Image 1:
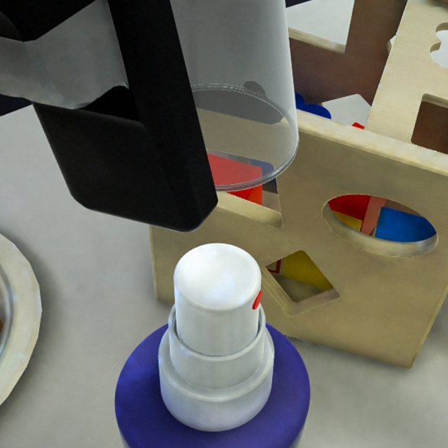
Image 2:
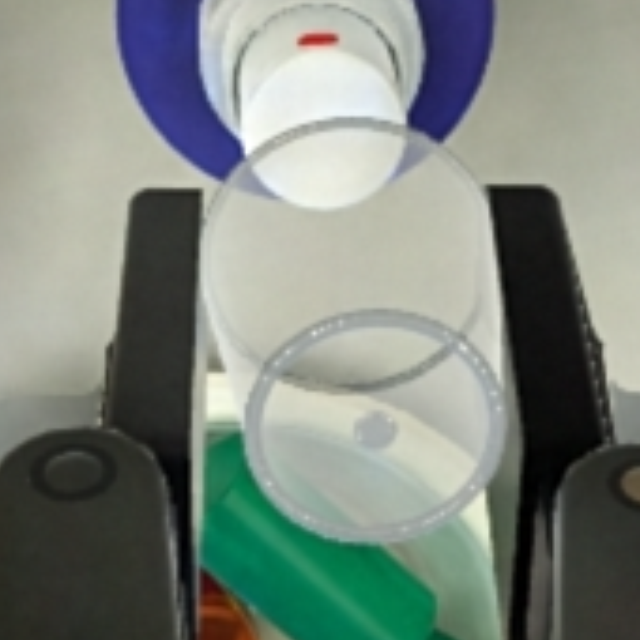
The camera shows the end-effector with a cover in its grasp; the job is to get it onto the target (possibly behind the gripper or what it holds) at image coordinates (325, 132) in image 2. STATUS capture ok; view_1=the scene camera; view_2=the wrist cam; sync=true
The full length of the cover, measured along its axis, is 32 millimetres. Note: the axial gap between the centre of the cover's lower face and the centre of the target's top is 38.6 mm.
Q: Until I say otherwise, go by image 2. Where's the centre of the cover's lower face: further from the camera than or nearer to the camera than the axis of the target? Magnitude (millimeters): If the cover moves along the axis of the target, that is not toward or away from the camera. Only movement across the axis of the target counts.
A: 0 mm

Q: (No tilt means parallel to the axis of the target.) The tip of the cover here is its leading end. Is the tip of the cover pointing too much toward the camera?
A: Yes

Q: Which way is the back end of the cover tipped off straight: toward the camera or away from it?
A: The back end is tipped away from the camera.

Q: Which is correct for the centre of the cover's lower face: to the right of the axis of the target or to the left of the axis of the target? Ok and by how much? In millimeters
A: 0 mm

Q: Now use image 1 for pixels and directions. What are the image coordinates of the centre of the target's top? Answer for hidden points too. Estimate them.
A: [218, 274]

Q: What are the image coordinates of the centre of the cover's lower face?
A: [219, 136]

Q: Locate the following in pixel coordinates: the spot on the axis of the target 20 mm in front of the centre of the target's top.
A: [219, 210]

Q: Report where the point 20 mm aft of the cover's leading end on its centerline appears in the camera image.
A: [213, 29]

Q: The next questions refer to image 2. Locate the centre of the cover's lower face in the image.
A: [348, 258]

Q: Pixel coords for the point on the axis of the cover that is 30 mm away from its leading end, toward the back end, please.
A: [374, 423]

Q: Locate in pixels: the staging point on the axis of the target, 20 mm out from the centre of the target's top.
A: [334, 189]

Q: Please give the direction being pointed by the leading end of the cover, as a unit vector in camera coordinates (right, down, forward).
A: [-0.06, -0.44, 0.89]

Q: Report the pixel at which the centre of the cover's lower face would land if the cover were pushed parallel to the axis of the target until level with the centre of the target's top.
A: [327, 134]

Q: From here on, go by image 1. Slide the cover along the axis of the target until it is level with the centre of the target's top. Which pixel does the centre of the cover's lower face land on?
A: [216, 274]

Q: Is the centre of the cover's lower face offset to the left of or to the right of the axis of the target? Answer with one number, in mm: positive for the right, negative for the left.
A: 0

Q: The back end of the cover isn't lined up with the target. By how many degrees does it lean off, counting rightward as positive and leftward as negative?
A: -3°

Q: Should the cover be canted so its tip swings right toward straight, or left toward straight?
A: Left
